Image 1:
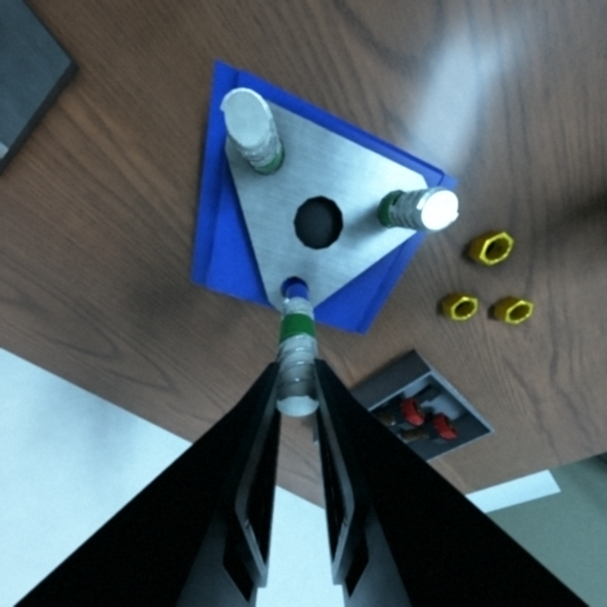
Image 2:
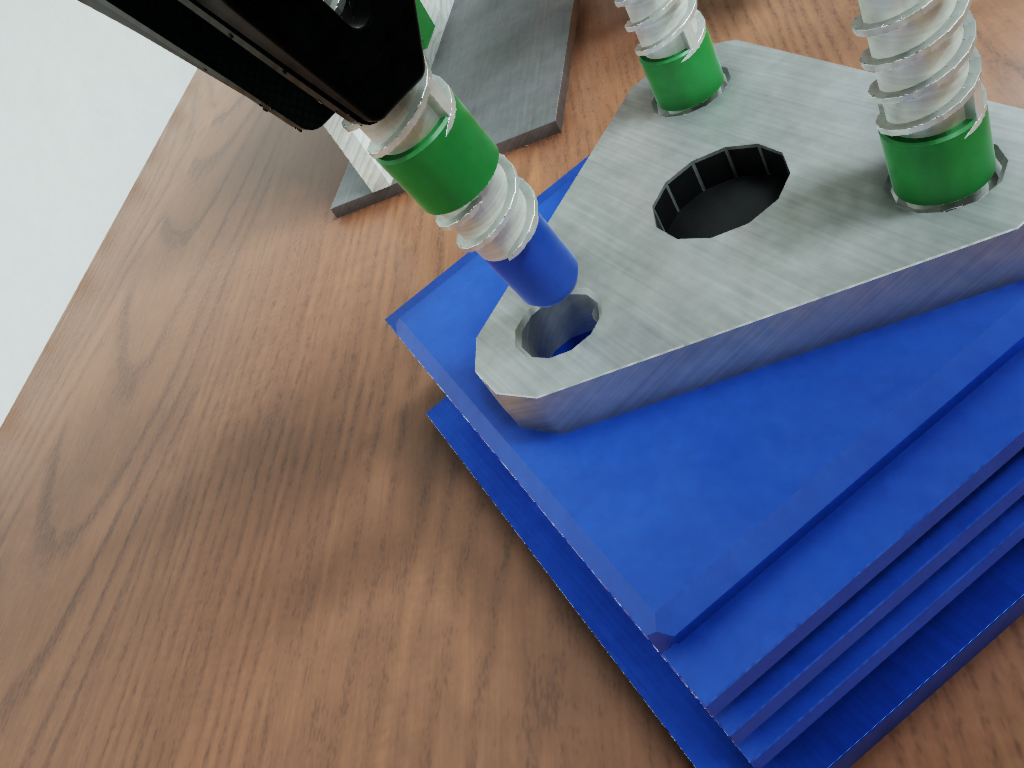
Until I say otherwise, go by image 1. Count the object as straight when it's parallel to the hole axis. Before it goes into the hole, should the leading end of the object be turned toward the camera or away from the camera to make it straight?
away
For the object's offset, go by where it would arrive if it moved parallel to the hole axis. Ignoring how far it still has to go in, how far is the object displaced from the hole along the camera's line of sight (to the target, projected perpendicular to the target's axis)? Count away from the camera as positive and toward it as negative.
-3.5 mm
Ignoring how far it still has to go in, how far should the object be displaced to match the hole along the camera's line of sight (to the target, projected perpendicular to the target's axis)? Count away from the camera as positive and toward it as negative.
+3.5 mm
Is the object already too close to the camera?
Yes
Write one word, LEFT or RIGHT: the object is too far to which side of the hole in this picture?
RIGHT
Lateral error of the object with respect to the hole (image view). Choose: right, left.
Right
